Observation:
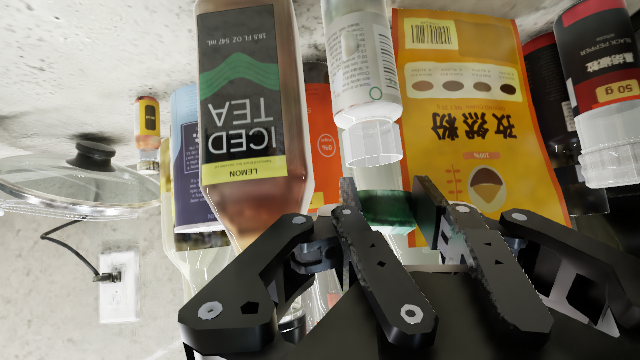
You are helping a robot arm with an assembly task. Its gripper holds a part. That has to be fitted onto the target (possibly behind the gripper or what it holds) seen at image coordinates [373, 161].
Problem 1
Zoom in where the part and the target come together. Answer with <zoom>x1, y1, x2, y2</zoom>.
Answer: <zoom>310, 120, 420, 230</zoom>
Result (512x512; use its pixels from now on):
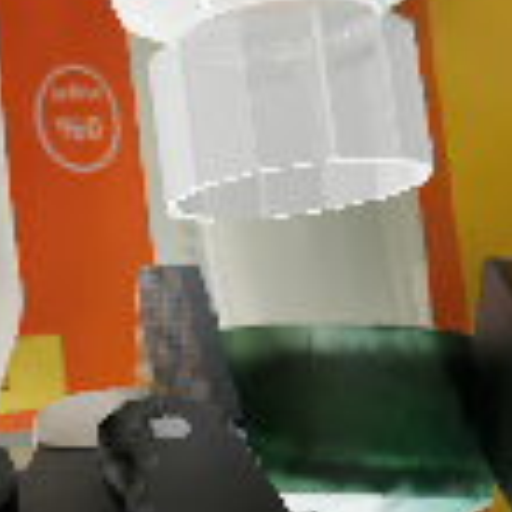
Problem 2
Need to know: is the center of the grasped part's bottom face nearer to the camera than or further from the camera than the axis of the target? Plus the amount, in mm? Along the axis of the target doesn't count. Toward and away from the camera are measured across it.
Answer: Hard to tell from this view: probably between 13.0 mm nearer and 1.0 mm further. A closer look or another angle would help.
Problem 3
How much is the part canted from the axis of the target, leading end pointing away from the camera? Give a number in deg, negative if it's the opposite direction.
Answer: 1.3
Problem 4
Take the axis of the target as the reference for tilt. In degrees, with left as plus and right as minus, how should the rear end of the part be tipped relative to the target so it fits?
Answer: -6.7°
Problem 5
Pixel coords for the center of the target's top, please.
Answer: x=296, y=191
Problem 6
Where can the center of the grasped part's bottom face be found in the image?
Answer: x=319, y=341
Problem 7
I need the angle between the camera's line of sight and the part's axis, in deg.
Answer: 83.5 degrees
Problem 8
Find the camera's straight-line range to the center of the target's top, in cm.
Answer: 19.0 cm
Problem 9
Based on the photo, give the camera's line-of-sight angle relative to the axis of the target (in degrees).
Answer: 79.1 degrees
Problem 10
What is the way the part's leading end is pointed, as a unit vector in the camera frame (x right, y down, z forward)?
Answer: [0.01, -0.99, 0.15]
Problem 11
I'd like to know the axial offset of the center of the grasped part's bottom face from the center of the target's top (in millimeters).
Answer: 19.2 mm
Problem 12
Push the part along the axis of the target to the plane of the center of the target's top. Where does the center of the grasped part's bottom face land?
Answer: x=298, y=189
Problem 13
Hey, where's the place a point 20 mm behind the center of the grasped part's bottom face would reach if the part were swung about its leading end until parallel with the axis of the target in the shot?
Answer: x=341, y=505
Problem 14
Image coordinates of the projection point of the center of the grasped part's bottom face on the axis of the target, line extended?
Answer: x=317, y=343
